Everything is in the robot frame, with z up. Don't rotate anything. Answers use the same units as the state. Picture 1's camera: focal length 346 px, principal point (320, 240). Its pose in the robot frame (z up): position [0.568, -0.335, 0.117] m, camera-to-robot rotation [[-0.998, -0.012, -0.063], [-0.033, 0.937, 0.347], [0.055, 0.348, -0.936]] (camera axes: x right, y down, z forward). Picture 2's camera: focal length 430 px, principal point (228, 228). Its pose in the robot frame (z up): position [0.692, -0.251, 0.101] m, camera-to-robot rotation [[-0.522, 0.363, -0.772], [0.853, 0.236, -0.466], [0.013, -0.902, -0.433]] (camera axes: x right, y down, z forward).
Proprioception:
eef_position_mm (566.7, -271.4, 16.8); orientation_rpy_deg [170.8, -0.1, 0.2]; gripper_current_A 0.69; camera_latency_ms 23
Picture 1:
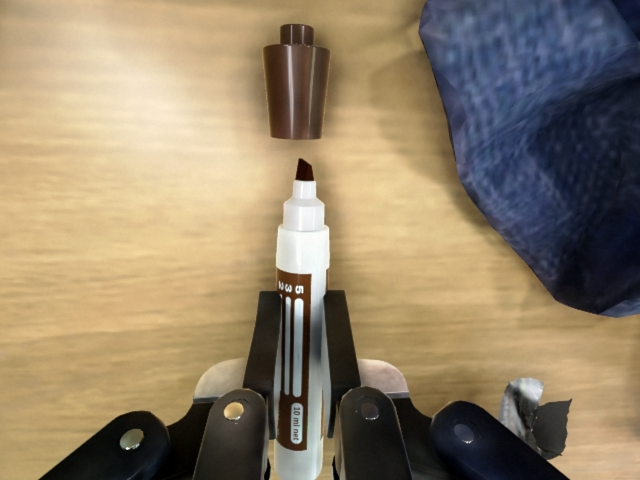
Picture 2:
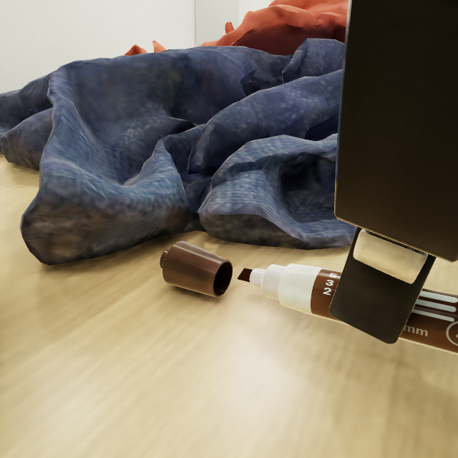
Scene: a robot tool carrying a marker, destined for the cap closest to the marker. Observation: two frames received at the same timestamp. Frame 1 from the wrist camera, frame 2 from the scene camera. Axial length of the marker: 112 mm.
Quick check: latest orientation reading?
[170.8, -0.1, 0.2]
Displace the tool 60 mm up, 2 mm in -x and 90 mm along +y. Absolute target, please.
(564.7, -181.4, 76.8)
